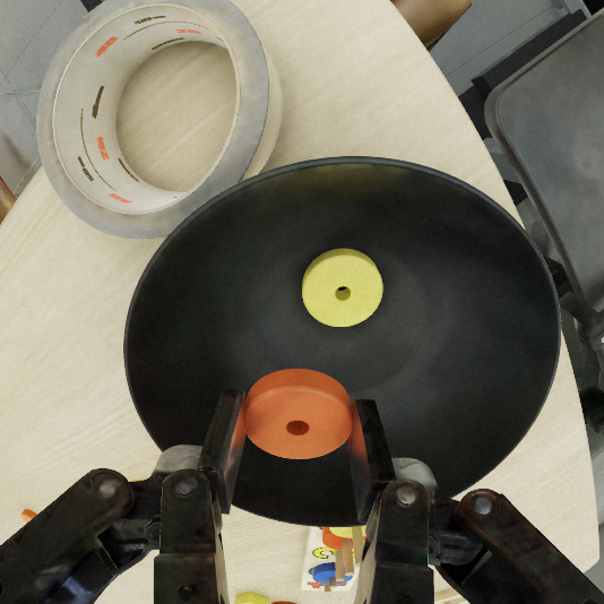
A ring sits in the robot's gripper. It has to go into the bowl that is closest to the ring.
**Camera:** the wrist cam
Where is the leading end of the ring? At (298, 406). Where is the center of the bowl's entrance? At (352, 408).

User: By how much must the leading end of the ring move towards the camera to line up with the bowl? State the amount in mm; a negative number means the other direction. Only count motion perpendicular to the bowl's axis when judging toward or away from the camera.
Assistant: -3.7
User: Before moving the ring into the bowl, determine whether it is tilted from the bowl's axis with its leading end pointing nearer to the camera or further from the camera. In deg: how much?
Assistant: Nearer, 3.9°
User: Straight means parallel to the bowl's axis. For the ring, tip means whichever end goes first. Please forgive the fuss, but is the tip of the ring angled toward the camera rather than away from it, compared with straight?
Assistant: Yes
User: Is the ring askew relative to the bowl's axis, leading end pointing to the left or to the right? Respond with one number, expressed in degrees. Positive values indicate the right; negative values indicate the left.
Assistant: -0.8
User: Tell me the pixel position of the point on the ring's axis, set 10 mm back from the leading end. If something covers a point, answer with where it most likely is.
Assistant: (297, 427)
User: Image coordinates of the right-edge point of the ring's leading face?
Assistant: (350, 403)
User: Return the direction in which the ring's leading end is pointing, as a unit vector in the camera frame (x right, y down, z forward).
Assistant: [-0.01, -0.40, 0.92]
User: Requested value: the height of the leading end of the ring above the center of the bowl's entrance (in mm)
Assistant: 2.2 mm
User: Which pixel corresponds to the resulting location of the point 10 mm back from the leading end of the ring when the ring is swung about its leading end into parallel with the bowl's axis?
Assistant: (297, 425)
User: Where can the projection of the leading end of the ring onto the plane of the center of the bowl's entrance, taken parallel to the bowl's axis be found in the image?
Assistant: (298, 402)
